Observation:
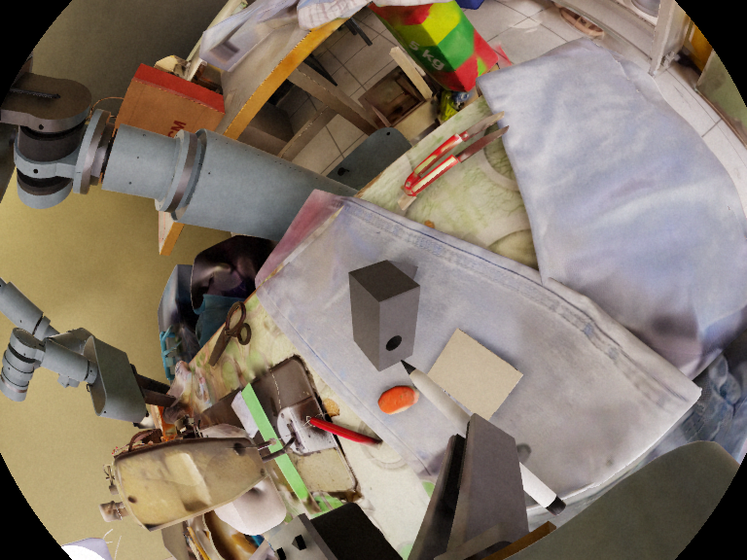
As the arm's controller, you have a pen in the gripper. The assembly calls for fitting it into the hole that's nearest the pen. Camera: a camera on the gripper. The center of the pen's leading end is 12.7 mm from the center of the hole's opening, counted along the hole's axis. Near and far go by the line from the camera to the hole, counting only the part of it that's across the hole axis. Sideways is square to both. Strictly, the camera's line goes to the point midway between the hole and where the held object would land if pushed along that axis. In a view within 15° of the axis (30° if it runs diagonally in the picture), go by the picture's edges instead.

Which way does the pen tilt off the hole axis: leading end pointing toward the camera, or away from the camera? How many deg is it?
Toward, 9°
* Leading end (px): [400, 359]
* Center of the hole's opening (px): [393, 343]
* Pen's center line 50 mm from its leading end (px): [458, 416]
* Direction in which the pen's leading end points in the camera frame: [-0.61, -0.54, 0.58]
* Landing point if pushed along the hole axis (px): [389, 347]
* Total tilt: 10°
